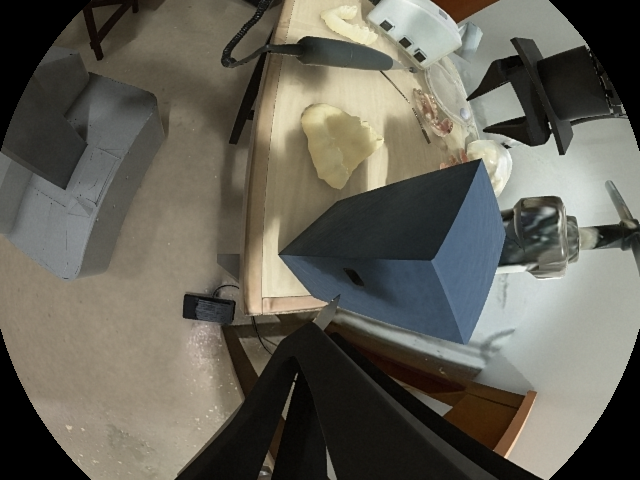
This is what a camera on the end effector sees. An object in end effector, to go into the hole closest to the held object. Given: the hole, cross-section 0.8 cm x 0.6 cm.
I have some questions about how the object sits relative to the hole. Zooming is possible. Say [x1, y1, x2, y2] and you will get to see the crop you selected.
[290, 250, 390, 350]
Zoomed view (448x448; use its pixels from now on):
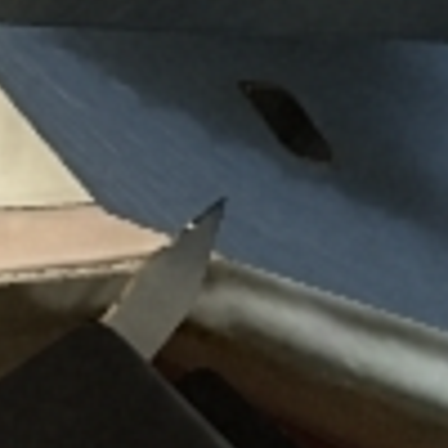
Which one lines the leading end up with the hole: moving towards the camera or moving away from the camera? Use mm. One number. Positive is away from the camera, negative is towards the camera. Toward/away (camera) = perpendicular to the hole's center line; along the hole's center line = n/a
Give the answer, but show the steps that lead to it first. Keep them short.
Leading end at (224, 199), hole at (289, 125)
Gap along the axis ≈ 6.4 mm
Pushed straight in, it lands at (272, 145)
Its miss has a component of 26.6 px away from the camera
Scale that way ≈ 4.57 px/mm
Offset = 26.6 / 4.57 = 5.8 mm
So: -5.8
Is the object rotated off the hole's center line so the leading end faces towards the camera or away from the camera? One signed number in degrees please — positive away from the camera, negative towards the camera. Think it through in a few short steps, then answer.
Leading end at (224, 199)
10 mm back along its center line: (156, 295)
If it were straight, that would be at (145, 287)
The difference has a component of 0.7 px towards the camera
At about 2.34 px/mm, that's 0.7 / 2.34 = 0.3 mm
Its tail end leans asin(0.3 / 10) = 2° that way, so its leading end points away from the camera
So: 2
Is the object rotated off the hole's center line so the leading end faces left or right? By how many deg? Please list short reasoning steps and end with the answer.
Leading end at (224, 199)
10 mm back along its center line: (156, 295)
If it were straight, that would be at (145, 287)
The difference has a component of 13.3 px right
At about 12.47 px/mm, that's 13.3 / 12.47 = 1.1 mm
Its tail end leans asin(1.1 / 10) = 6° that way, so its leading end points left
So: 6° left
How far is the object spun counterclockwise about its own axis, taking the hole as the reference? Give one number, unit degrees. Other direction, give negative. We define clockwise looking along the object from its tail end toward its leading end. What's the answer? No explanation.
-2
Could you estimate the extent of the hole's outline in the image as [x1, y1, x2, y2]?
[240, 86, 337, 164]
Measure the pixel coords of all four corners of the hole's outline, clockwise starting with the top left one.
(240, 86), (286, 91), (337, 164), (291, 155)
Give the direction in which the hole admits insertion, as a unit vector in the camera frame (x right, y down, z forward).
[0.66, -0.63, 0.40]
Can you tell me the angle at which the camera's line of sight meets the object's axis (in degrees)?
71
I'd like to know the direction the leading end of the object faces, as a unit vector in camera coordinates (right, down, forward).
[0.57, -0.68, 0.45]
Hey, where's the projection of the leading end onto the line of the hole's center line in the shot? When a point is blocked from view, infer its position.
(239, 182)
